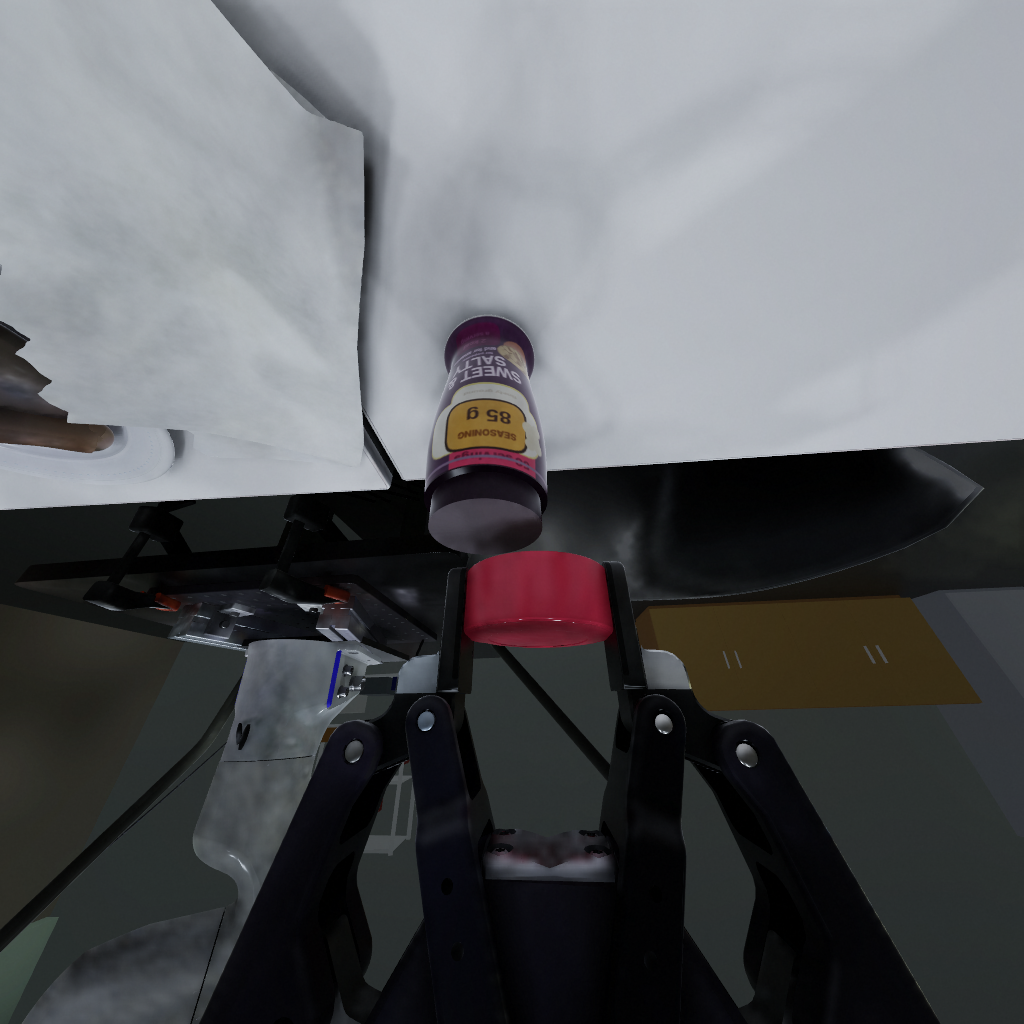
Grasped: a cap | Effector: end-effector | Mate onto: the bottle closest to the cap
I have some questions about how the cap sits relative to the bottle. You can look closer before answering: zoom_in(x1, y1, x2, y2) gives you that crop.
zoom_in(400, 380, 780, 760)
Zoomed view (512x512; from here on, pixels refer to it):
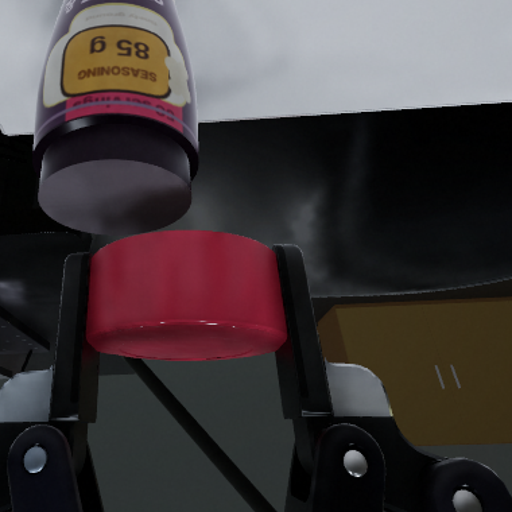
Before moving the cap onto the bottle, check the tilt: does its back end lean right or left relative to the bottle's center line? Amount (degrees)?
left, 2 degrees
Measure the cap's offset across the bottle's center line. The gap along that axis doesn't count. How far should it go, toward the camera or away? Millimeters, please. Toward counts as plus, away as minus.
+6.3 mm
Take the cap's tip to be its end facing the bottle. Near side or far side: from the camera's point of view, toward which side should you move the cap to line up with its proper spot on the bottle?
Near side
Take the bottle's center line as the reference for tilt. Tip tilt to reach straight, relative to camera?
2° away from the camera.
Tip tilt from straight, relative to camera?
2° toward the camera.
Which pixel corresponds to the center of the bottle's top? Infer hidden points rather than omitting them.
(115, 203)
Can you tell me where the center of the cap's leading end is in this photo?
(183, 266)
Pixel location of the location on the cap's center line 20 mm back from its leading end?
(185, 345)
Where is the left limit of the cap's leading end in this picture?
(90, 266)
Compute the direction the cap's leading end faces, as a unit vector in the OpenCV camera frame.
[0.01, -0.86, 0.51]
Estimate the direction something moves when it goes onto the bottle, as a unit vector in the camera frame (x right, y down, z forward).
[-0.02, -0.84, 0.54]
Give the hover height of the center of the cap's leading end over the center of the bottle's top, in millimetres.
16.5 mm
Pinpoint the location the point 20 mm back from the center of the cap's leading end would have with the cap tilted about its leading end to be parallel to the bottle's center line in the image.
(188, 344)
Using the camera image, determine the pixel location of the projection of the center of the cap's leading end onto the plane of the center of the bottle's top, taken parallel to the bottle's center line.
(179, 212)
